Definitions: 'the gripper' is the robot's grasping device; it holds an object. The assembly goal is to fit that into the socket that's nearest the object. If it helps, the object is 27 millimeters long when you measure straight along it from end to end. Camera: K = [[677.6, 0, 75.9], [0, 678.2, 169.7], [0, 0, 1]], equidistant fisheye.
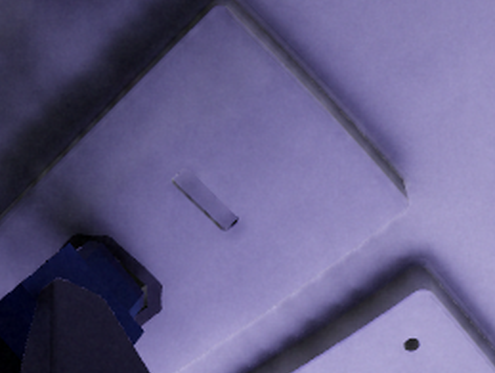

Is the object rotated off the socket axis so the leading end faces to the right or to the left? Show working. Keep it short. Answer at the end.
Leading end at [110, 277]
10 mm back along its center line: [86, 301]
If it were straight, that would be at [97, 307]
The difference has a component of 11.8 px to the left
At about 5.47 px/mm, that's 11.8 / 5.47 = 2.2 mm
Its rear end leans asin(2.2 / 10) = 13° that way, so its leading end points to the right
So: right

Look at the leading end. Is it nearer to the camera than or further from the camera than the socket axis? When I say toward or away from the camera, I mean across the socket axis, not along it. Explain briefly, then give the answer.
Leading end at [110, 277], socket at [109, 280]
Gap along the axis ≈ 2.9 mm
Pushed straight in, it lands at [113, 269]
Its miss has a component of 12.1 px nearer to the camera
Scale that way ≈ 4.01 px/mm
Offset = 12.1 / 4.01 = 3.0 mm
So: nearer

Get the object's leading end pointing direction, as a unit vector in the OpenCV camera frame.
[0.47, -0.31, 0.83]

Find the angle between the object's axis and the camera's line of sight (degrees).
38°

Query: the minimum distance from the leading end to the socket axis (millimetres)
3.0 mm
